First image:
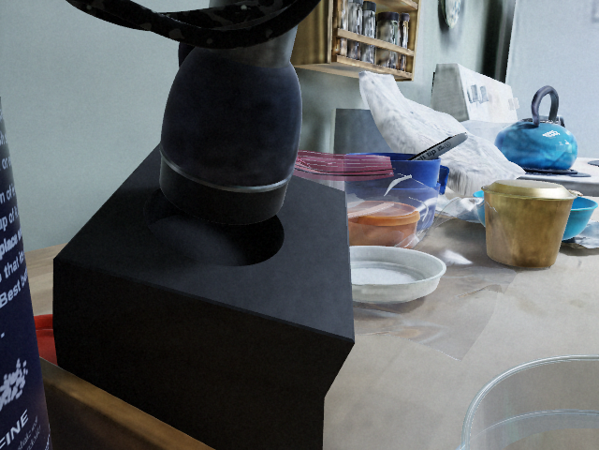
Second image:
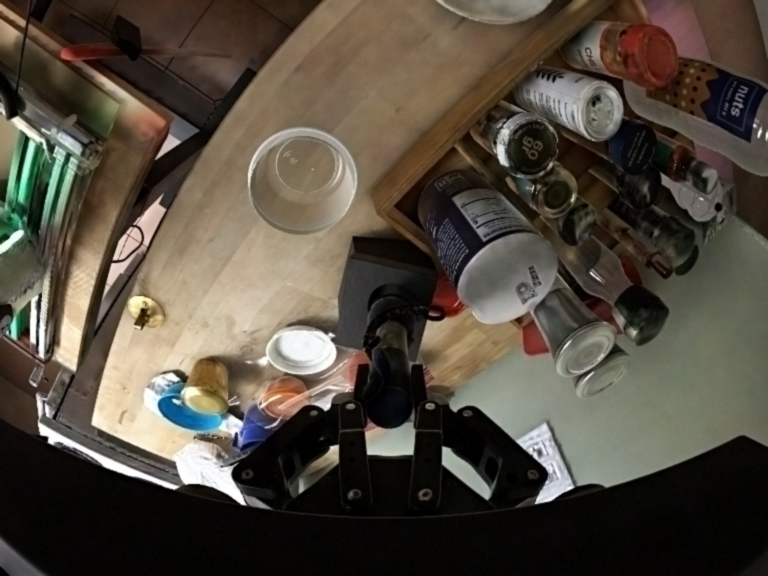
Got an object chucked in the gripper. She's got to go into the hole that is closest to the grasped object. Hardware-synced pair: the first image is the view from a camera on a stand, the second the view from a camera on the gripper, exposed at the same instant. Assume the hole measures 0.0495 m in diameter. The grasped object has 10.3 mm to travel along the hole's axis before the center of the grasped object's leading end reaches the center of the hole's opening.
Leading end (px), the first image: (223, 190)
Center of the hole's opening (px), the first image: (217, 219)
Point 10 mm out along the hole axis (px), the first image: (223, 195)
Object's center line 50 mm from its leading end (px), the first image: (249, 40)
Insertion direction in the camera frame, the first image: [-0.30, 0.80, 0.52]
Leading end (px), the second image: (392, 314)
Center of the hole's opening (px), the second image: (392, 307)
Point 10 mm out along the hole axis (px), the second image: (392, 311)
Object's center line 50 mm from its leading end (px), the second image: (391, 336)
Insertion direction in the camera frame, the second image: [0.09, -0.29, 0.95]
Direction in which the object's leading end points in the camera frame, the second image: [0.03, -0.29, 0.96]
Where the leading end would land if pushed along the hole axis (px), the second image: (392, 310)
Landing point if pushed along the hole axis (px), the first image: (217, 214)
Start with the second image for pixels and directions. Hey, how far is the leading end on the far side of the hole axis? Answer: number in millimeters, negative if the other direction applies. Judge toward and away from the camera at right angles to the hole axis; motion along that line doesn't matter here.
3.1
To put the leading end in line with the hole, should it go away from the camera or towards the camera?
Towards
